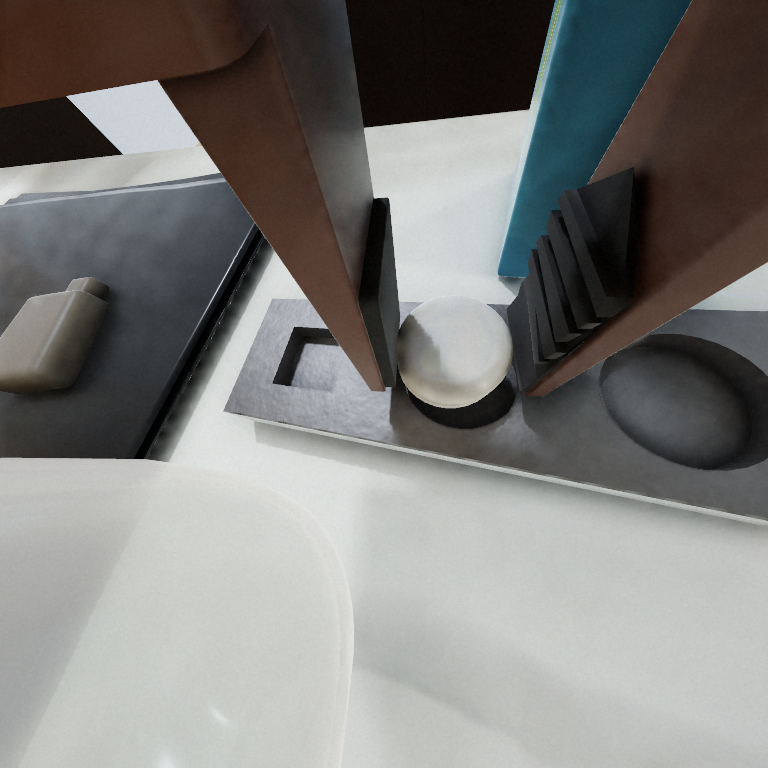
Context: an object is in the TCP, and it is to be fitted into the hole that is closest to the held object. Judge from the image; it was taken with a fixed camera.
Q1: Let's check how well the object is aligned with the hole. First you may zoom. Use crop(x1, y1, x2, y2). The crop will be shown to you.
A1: crop(330, 260, 590, 520)
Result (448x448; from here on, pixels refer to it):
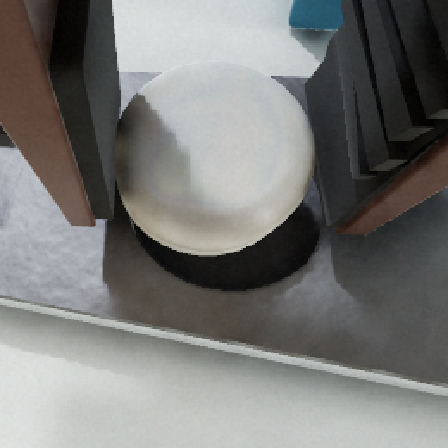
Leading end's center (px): (202, 170)
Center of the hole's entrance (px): (224, 193)
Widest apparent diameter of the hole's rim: 206 px
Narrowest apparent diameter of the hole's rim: 181 px
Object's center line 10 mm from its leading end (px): (210, 149)
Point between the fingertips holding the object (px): (209, 155)
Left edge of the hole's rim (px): (128, 186)
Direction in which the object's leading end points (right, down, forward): [0.14, 0.23, 0.96]
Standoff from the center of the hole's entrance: 3.9 mm
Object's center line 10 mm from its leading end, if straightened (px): (203, 142)
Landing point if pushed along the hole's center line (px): (202, 179)
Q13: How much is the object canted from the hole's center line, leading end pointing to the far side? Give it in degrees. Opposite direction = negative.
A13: 7
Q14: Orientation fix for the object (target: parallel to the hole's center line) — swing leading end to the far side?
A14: No
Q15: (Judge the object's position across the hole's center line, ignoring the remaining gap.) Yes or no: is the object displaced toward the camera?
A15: No
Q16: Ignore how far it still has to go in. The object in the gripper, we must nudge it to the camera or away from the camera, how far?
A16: To the camera, 2.5 mm.
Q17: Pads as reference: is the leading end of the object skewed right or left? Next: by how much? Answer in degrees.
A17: 0°
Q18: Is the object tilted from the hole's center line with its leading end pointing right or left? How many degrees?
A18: Left, 6°
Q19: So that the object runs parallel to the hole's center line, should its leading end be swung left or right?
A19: Right
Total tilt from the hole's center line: 10°
